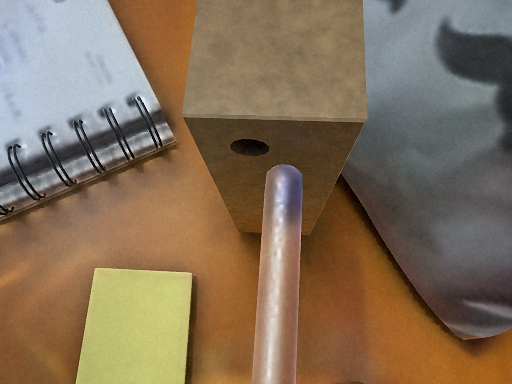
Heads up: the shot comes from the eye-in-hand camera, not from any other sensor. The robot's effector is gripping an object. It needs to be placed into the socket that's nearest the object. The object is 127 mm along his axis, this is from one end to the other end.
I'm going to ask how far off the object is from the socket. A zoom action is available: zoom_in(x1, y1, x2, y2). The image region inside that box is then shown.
zoom_in(180, 110, 390, 320)
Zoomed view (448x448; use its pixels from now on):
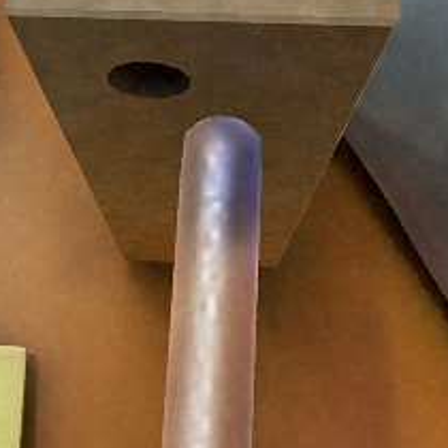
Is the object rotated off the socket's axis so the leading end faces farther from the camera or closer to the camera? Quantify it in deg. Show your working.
If it were straight, the object would be seen about 68° from end-on
It's seen about 69° from end-on
Its back end leans 69 - 68 = 1° farther from the camera, so its leading end points closer to the camera
Answer: closer, 1 degree
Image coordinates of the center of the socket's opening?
(148, 81)
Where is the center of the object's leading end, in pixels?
(223, 124)
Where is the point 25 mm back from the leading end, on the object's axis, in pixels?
(208, 408)
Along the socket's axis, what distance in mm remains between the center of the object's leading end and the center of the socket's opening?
4.1 mm
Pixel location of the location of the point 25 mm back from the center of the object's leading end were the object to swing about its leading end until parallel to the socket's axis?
(212, 409)
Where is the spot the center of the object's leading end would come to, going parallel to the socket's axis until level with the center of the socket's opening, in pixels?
(224, 83)
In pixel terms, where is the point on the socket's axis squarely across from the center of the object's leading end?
(145, 121)
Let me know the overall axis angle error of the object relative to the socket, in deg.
1 degree
